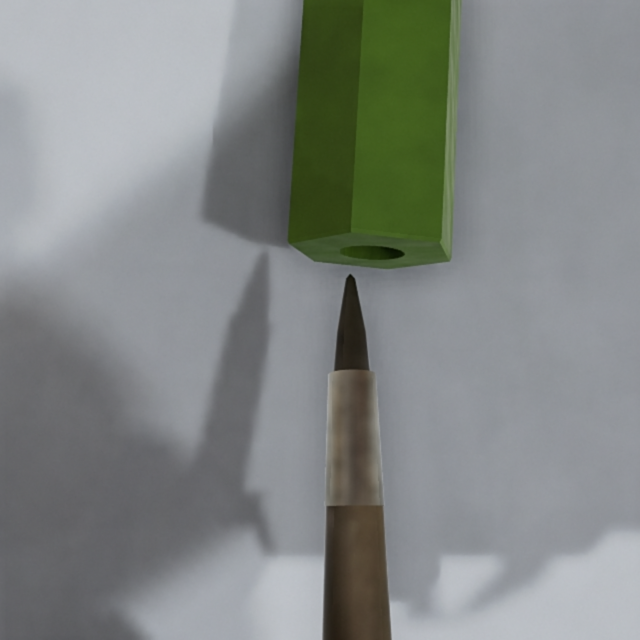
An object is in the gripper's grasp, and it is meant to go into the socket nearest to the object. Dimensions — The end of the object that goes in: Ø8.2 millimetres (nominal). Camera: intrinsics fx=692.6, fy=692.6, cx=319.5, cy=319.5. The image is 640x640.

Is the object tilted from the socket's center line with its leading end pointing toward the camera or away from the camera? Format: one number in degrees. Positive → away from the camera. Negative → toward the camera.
9
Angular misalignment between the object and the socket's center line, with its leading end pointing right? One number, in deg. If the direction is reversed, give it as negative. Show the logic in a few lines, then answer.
Leading end at (350, 273)
50 mm back along its center line: (356, 600)
If it were straight, that would be at (332, 589)
The difference has a component of 24.1 px right
At about 6.68 px/mm, that's 24.1 / 6.68 = 3.6 mm
Its rear end leans asin(3.6 / 50) = 4° that way, so its leading end points left
Answer: -4
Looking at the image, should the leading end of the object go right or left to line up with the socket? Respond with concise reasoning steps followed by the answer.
Leading end at (350, 273), socket at (371, 253)
Gap along the axis ≈ 2.8 mm
Pushed straight in, it lands at (351, 256)
Its miss has a component of 20.2 px left
Scale that way ≈ 6.2 px/mm
Offset = 20.2 / 6.2 = 3.3 mm
Answer: right
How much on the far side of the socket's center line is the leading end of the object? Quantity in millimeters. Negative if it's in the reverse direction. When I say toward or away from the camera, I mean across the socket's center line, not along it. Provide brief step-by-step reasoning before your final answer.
Leading end at (350, 273), socket at (371, 253)
Gap along the axis ≈ 2.8 mm
Pushed straight in, it lands at (351, 256)
Its miss has a component of 4.6 px away from the camera
Scale that way ≈ 1.29 px/mm
Offset = 4.6 / 1.29 = 3.6 mm
Answer: 3.6
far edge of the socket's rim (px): (370, 259)
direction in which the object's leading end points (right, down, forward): [-0.01, -0.96, 0.27]
